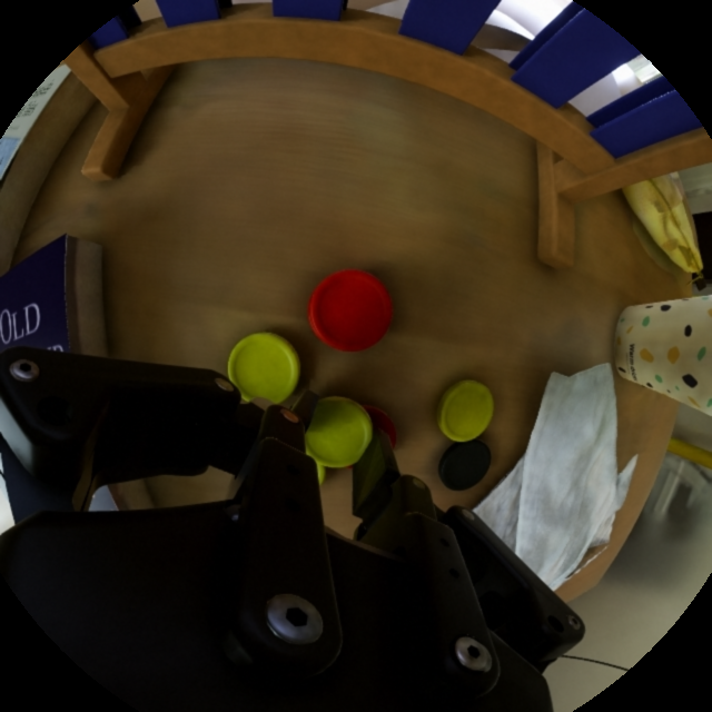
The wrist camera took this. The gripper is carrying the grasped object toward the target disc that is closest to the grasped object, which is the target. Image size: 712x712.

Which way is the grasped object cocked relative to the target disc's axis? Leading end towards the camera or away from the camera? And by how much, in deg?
2° away
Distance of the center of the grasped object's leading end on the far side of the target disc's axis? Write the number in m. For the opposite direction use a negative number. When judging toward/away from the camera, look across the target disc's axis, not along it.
-0.0102
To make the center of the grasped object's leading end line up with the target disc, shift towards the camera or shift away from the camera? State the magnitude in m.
0.0102 m away
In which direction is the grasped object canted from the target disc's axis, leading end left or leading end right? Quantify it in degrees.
6° right
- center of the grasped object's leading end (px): (336, 430)
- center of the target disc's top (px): (363, 441)
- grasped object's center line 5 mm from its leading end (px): (335, 435)
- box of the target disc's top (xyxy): [328, 408, 396, 471]
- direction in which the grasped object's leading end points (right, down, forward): [-0.04, -0.13, 0.99]
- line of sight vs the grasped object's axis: 22°
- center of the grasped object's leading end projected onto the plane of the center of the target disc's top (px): (335, 428)
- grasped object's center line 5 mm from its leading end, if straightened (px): (337, 435)
